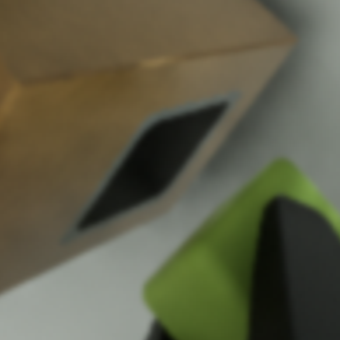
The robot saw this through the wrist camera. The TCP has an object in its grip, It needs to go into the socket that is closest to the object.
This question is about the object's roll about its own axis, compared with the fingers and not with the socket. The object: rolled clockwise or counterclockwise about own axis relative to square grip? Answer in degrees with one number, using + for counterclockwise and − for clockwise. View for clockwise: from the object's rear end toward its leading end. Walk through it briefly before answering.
Across its leading end, its midline runs from (159, 271) to (252, 176)
Square in the fingers, that would run from (169, 263) to (242, 184)
So it's rolled about 15° counterclockwise
So: 15
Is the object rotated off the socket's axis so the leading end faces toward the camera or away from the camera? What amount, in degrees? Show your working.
If it were straight, the object would be seen about 79° from end-on
It's seen about 93° from end-on
Its rear end leans 93 - 79 = 14° away from the camera, so its leading end points toward the camera
So: 14 degrees toward
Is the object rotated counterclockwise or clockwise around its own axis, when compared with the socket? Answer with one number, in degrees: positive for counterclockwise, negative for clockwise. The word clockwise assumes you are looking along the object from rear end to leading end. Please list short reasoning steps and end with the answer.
Across its leading end, its midline runs from (159, 271) to (252, 176)
Matched to the socket, that would run from (176, 257) to (236, 190)
So it's rolled about 23° counterclockwise
So: 23
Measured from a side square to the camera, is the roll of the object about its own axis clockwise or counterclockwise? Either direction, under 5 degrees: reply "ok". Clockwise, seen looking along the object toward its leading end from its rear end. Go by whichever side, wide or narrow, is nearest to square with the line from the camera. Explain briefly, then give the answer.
Across its leading end, its midline runs from (159, 271) to (252, 176)
Square to the camera, that would run from (153, 275) to (262, 168)
So it's rolled about 31° clockwise
So: Clockwise
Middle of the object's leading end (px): (209, 220)
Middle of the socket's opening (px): (157, 163)
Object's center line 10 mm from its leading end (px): (248, 266)
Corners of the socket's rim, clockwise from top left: (149, 123), (233, 99), (163, 194), (71, 234)
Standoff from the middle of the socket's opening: 15.5 mm
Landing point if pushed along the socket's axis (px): (154, 155)
